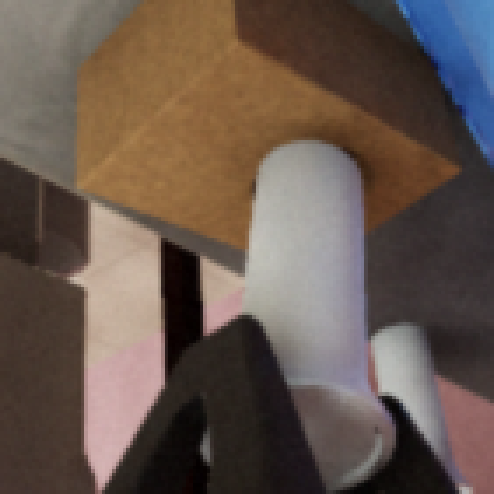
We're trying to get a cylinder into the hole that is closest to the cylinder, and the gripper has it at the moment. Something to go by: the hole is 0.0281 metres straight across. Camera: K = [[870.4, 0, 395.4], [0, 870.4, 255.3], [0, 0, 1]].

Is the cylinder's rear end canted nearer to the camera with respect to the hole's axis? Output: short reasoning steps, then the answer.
If it were straight, the cylinder would be seen about 53° from end-on
It's seen about 39° from end-on
Its rear end leans 53 - 39 = 14° nearer to the camera, so its leading end points further from the camera
Answer: yes
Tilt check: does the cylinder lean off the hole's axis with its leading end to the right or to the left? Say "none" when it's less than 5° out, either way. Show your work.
Leading end at [309, 181]
50 mm back along its center line: [301, 366]
If it were straight, that would be at [342, 399]
The difference has a component of 34.9 px to the left
At about 5.68 px/mm, that's 34.9 / 5.68 = 6.1 mm
Its rear end leans asin(6.1 / 50) = 7° that way, so its leading end points to the right
Answer: right
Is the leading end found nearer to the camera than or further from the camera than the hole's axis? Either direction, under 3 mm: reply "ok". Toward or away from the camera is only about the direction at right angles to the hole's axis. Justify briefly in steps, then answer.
Leading end at [309, 181], hole at [314, 186]
Gap along the axis ≈ 4.7 mm
Pushed straight in, it lands at [307, 163]
Its miss has a component of 23.8 px nearer to the camera
Scale that way ≈ 2.76 px/mm
Offset = 23.8 / 2.76 = 8.6 mm
Answer: nearer
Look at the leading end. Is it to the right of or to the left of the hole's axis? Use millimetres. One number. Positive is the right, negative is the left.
-0.8
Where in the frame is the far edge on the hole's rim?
[319, 221]
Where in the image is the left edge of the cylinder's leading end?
[257, 184]
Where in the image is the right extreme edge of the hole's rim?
[376, 177]
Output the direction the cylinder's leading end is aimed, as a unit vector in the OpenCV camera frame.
[-0.04, -0.70, 0.72]
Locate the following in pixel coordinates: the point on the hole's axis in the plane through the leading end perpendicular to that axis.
[316, 203]
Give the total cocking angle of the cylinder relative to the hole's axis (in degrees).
16
